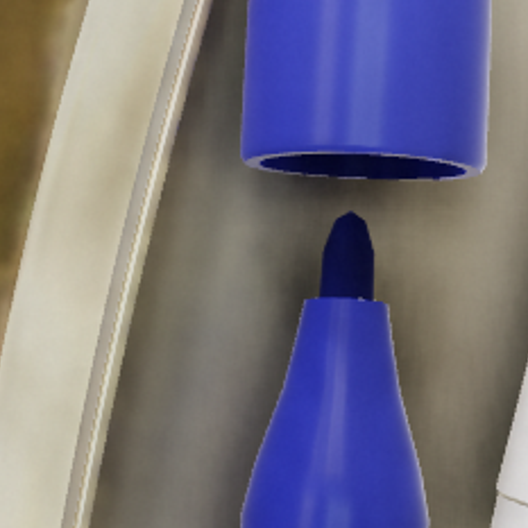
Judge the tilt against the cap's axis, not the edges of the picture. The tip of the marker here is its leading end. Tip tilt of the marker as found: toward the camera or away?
As found, the tip is tilted 7° away from the camera.
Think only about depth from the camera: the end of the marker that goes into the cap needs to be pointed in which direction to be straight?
Toward the camera
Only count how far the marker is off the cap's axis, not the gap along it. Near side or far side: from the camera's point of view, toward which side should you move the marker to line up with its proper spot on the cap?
Near side
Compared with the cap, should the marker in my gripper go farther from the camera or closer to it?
It should go closer to the camera.
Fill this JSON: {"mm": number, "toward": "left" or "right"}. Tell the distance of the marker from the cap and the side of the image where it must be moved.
{"mm": 0.8, "toward": "right"}
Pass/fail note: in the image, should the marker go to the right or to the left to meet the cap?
To the right
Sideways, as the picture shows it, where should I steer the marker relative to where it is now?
Further right
